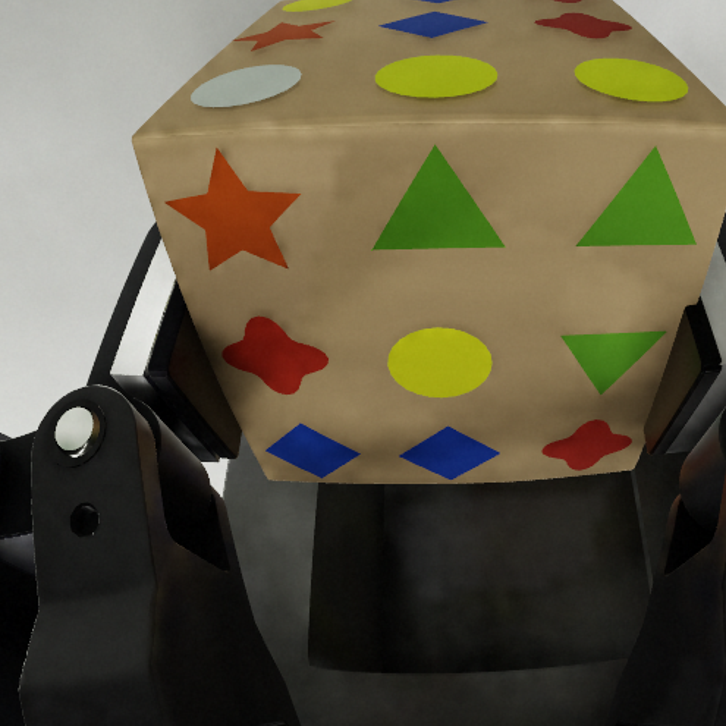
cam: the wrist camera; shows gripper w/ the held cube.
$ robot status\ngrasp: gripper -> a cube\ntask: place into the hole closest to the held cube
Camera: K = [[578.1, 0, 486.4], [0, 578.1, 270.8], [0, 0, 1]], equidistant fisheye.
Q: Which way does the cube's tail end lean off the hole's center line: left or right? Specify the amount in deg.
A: Right, 14°

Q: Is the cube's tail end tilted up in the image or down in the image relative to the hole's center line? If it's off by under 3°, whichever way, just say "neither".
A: Up

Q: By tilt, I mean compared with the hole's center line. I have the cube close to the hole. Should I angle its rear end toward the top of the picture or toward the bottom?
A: Bottom

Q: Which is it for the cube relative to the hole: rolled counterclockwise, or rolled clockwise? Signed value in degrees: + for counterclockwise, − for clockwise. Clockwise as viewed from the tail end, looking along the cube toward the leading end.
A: 2

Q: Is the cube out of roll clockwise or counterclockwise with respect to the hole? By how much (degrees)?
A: Counterclockwise, 2°

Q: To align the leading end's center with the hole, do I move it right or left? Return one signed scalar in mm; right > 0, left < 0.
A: -1.2

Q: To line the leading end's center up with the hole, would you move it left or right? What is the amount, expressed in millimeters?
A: Left, 1.2 mm

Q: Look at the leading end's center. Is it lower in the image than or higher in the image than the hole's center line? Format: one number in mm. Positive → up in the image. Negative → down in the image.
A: 23.0

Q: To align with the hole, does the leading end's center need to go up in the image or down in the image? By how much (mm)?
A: Down, 23.0 mm

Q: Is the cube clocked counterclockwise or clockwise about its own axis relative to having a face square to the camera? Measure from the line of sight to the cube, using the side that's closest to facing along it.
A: Clockwise
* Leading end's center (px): [451, 349]
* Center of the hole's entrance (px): [465, 503]
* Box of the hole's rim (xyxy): [306, 333, 662, 669]
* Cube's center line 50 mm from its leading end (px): [433, 61]
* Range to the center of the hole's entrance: 10.2 cm
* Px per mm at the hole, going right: 5.6
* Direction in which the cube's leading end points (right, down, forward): [0.01, 0.78, 0.63]
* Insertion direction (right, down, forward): [0.25, 0.63, 0.74]
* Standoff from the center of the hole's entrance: 13.8 mm
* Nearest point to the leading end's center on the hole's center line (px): [439, 477]
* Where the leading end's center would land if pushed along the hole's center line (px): [473, 387]
